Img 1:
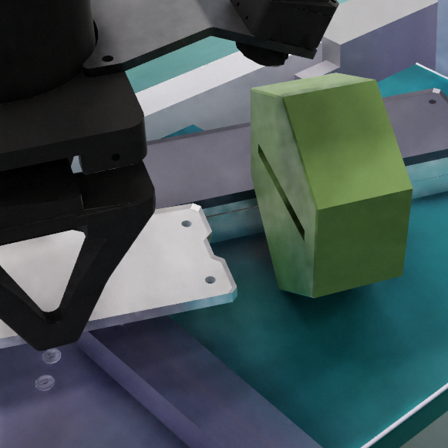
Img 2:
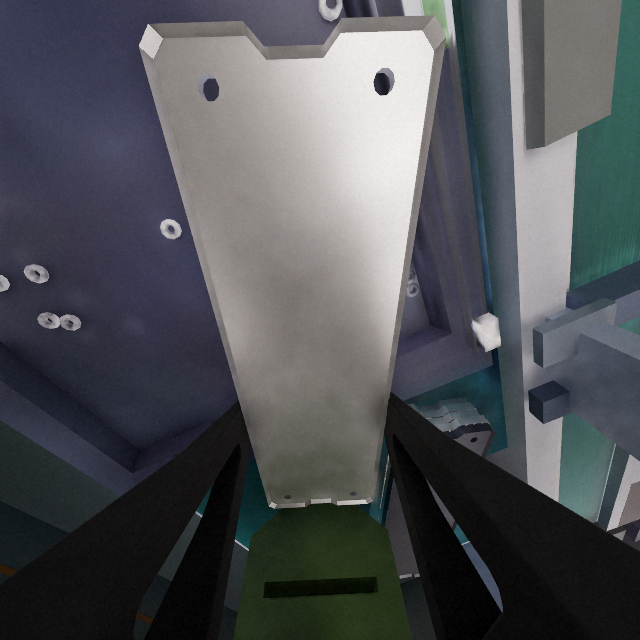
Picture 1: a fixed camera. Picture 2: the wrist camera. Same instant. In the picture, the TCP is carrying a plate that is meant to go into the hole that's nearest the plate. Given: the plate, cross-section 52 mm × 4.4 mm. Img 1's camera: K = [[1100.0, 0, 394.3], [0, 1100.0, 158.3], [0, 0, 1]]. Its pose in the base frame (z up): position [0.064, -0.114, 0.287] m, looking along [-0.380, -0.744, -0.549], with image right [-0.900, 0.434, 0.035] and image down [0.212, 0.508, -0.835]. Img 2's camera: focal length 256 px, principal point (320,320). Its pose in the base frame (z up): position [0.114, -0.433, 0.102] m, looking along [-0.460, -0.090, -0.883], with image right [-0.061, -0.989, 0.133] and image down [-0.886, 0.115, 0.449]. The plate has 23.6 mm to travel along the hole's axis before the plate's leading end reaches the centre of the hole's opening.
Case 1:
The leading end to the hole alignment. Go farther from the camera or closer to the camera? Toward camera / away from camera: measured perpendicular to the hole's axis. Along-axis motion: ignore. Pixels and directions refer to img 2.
Closer

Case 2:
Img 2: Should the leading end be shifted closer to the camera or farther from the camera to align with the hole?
Closer

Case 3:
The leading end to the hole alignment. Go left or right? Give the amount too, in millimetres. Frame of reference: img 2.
Left, 2.3 mm

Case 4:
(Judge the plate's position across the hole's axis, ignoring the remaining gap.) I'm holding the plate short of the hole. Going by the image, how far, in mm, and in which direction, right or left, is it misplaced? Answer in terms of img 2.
2.3 mm, right

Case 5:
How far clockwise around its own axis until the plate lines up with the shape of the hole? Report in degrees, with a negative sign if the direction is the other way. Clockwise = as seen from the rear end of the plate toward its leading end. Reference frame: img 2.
0

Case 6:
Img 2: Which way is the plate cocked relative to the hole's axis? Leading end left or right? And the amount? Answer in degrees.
0 degrees

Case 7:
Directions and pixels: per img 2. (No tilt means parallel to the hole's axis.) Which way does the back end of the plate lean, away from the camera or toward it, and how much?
Toward the camera, 4 degrees.

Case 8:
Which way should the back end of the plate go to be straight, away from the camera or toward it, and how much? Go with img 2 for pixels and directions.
Away from the camera, 4 degrees.

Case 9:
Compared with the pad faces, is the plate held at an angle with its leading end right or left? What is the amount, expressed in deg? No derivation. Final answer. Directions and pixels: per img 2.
0 degrees

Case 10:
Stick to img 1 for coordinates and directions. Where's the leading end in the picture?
(218,249)

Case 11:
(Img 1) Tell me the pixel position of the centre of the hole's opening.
(280,190)

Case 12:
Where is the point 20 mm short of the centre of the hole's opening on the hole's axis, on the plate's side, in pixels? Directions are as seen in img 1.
(228,201)

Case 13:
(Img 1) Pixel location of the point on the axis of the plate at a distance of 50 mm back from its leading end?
(83,273)

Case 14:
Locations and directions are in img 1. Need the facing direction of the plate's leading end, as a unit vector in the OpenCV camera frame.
[0.90, -0.14, 0.40]

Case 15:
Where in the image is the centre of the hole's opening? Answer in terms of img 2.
(320,587)

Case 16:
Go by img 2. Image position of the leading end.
(321,501)

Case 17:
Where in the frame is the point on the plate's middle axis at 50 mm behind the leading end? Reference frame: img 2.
(317,441)

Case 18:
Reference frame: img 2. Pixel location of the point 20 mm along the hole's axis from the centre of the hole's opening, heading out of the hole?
(319,567)

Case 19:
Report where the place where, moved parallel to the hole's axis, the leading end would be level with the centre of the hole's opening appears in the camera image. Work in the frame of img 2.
(322,525)

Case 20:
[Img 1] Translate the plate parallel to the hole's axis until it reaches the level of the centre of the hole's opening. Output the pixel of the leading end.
(278,235)

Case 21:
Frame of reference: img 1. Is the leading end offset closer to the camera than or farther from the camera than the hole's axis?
Farther

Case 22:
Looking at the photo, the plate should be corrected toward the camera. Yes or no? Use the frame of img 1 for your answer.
Yes

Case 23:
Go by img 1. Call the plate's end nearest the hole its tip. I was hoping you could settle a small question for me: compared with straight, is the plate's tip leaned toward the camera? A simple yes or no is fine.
No

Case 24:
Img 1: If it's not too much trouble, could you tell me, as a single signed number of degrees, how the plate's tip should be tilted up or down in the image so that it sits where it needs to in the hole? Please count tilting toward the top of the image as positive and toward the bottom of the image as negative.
+3°
